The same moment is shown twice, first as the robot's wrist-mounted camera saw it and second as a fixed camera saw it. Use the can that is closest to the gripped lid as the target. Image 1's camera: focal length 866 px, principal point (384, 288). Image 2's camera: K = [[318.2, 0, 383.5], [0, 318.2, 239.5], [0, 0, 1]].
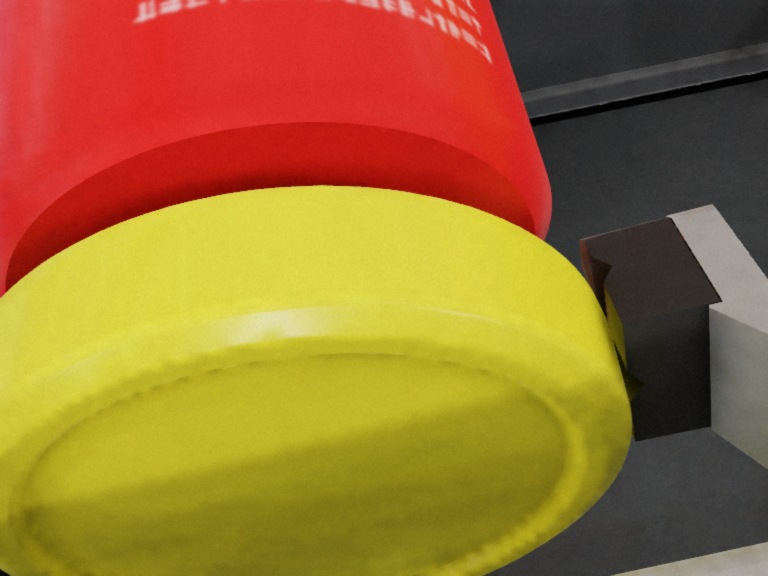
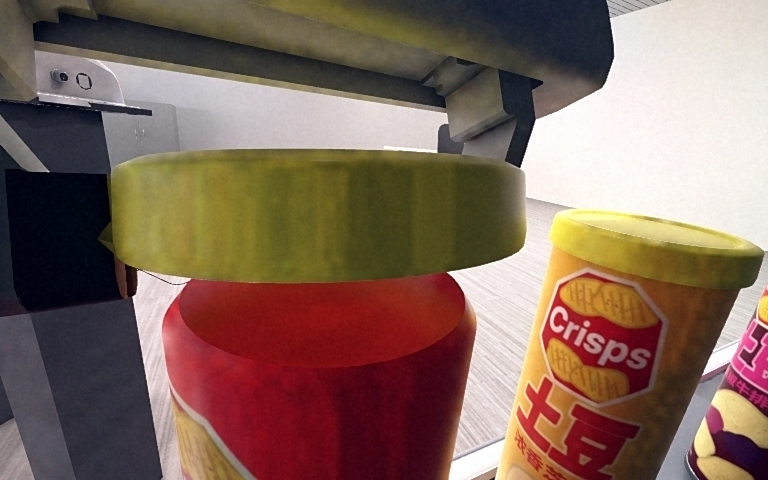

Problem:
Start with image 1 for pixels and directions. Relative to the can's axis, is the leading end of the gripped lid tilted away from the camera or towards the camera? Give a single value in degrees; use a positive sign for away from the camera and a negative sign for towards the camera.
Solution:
9
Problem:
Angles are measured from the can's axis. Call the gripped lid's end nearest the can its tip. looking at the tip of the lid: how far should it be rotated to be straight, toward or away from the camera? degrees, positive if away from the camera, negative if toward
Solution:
-9°
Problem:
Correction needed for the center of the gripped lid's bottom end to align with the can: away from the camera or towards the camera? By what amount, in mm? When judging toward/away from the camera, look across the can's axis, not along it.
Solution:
4 mm towards
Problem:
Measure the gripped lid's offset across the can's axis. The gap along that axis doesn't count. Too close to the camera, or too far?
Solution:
Too far.
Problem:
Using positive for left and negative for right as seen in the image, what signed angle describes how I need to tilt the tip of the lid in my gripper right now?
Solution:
2°
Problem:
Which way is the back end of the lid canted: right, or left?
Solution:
It's canted left.
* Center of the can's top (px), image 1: (284, 296)
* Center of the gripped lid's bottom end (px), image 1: (300, 408)
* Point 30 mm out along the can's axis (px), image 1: (316, 548)
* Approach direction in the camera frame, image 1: [-0.17, -0.85, 0.50]
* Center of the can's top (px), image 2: (332, 279)
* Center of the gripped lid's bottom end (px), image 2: (338, 232)
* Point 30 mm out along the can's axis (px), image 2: (337, 146)
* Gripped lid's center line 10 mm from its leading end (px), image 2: (337, 184)
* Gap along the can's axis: 13 mm
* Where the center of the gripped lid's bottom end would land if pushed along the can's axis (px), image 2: (336, 287)
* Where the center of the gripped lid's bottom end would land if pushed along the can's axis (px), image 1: (287, 314)
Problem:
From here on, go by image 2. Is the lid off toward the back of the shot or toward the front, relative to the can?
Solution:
Toward the front
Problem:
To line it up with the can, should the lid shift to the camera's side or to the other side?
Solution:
the other side
